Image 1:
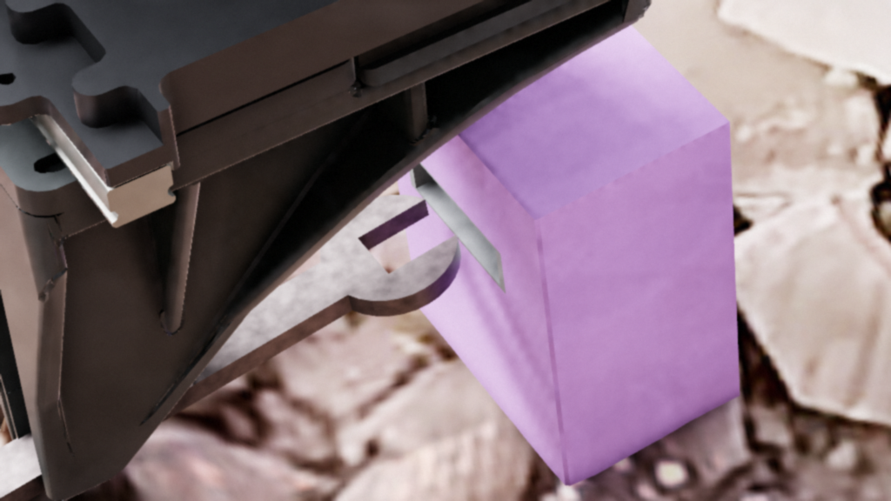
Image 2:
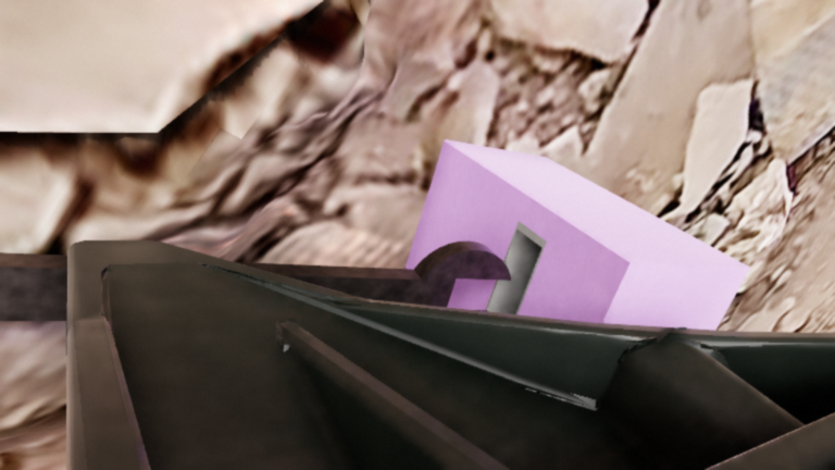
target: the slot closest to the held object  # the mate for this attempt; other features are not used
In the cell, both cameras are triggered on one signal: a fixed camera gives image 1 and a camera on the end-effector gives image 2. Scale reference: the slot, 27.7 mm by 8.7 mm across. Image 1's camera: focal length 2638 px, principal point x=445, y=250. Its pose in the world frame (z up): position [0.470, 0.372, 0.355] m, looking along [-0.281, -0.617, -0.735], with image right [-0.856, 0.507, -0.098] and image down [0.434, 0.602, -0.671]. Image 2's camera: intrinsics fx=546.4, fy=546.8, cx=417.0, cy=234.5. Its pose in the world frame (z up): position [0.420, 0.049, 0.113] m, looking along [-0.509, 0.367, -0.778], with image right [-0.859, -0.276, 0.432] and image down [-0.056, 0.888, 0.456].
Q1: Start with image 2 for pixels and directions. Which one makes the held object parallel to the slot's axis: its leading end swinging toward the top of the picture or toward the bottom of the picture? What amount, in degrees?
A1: Up, 1 degree
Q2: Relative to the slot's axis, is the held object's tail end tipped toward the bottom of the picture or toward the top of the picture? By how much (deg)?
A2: Up, 1 degree
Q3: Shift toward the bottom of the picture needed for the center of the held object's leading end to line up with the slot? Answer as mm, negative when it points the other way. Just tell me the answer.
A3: -0.1
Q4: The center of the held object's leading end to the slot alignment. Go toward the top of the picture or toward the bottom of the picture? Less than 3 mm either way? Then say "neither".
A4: neither
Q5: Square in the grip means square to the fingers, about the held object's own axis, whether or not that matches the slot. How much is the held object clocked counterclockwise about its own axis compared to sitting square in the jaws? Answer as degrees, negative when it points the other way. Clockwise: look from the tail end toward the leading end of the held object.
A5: 0
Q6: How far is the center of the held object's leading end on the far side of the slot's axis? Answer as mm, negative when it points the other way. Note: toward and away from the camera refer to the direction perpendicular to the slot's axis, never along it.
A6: 0.0
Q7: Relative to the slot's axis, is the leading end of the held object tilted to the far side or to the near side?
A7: Near side
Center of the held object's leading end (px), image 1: x=442, y=224
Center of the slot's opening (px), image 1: x=454, y=218
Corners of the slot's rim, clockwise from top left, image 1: x=410, y=152, x=495, y=250, x=500, y=285, x=416, y=188
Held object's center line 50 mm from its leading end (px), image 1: x=183, y=375
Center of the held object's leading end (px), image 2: x=499, y=295
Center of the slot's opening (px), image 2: x=507, y=295
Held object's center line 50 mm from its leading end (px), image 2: x=261, y=291
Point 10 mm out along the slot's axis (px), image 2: x=470, y=295
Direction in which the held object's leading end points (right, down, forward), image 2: [0.89, 0.06, 0.45]
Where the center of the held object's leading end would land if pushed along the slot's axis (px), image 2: x=507, y=295
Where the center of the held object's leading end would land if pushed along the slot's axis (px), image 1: x=454, y=218
